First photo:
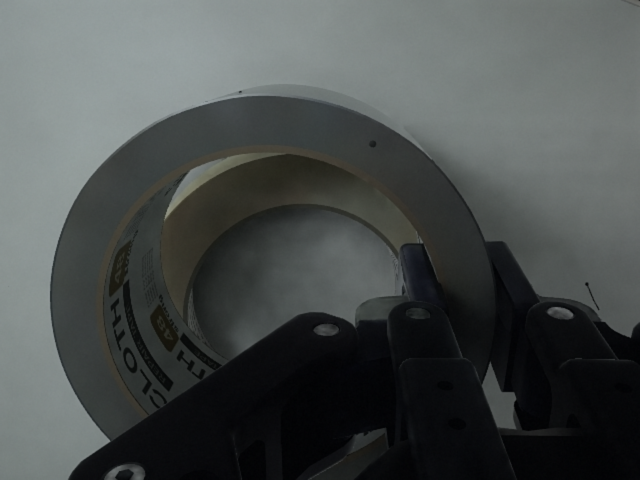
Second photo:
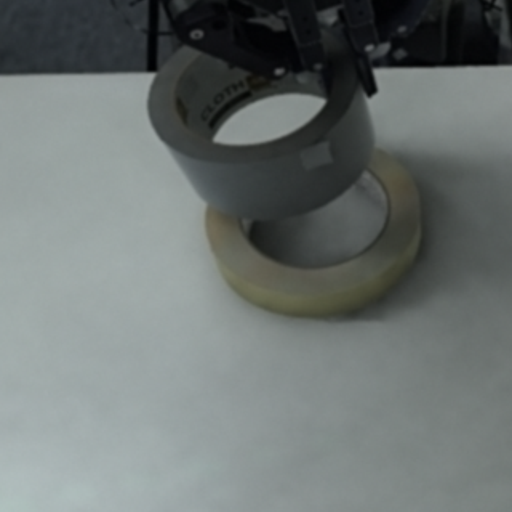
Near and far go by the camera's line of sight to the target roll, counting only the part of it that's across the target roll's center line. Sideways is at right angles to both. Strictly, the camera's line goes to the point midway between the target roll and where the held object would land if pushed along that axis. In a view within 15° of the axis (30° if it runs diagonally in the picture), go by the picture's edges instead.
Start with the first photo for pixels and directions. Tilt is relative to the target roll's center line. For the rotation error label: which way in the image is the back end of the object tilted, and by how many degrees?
Left, 8°
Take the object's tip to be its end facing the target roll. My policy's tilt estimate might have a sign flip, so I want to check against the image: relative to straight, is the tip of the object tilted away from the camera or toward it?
The tip is tilted away from the camera.
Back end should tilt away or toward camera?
away
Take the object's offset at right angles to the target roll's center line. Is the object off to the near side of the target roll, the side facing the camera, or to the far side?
near
